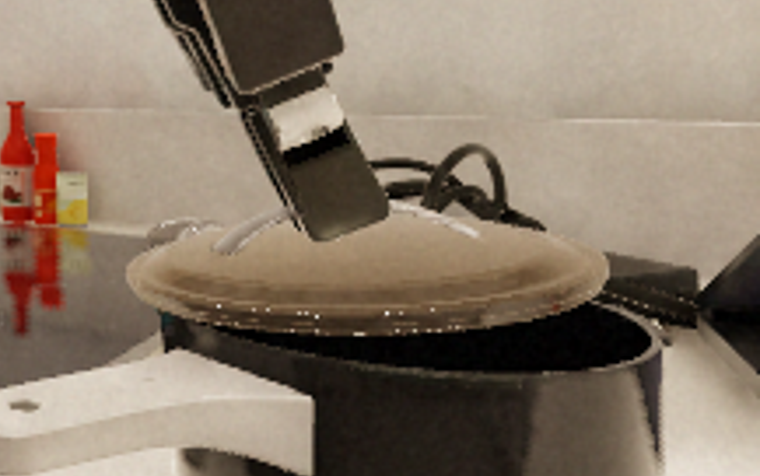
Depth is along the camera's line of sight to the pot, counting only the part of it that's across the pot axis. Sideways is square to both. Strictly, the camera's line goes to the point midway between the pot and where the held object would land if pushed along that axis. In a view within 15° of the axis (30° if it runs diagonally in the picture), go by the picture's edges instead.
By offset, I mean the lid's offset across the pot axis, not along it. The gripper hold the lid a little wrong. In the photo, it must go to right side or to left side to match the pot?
Right side
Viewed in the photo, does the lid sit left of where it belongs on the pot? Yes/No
Yes
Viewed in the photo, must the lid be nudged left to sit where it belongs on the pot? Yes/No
No
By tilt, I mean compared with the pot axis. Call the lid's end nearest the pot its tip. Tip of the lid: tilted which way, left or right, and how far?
6° to the right
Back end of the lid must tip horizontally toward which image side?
Right
